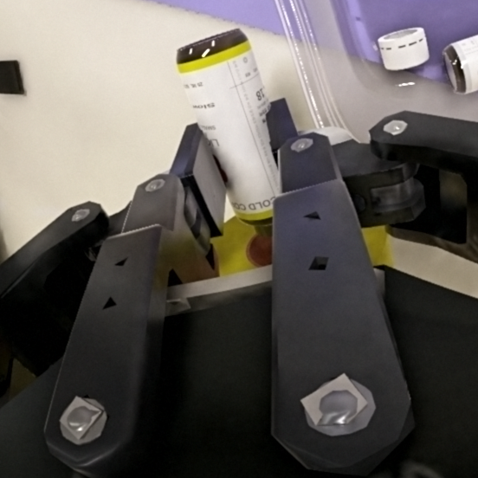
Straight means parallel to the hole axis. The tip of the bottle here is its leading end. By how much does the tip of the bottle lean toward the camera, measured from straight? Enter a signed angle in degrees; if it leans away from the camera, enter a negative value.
-2°
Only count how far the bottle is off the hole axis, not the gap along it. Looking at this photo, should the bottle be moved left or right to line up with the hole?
It should be moved right.
